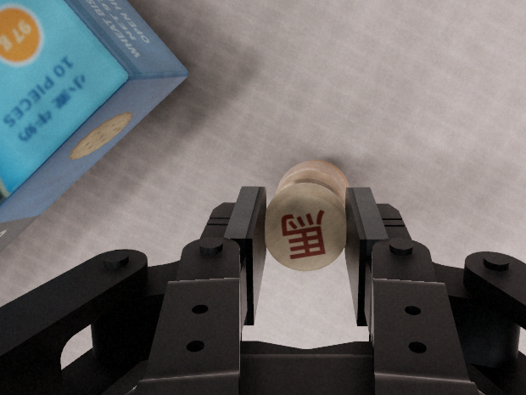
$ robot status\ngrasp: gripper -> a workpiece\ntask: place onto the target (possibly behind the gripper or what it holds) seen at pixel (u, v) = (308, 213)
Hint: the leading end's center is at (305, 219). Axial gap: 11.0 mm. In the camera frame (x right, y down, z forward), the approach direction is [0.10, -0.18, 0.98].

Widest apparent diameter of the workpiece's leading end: 80 px
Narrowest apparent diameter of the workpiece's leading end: 74 px
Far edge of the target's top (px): (298, 247)
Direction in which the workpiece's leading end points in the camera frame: [0.00, -0.24, 0.97]
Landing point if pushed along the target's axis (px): (309, 206)
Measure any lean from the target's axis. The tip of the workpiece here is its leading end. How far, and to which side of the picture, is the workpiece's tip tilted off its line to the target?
7° to the left
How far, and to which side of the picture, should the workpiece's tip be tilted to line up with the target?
7° to the right
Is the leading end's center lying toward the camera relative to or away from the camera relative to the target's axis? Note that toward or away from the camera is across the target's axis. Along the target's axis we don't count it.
Toward
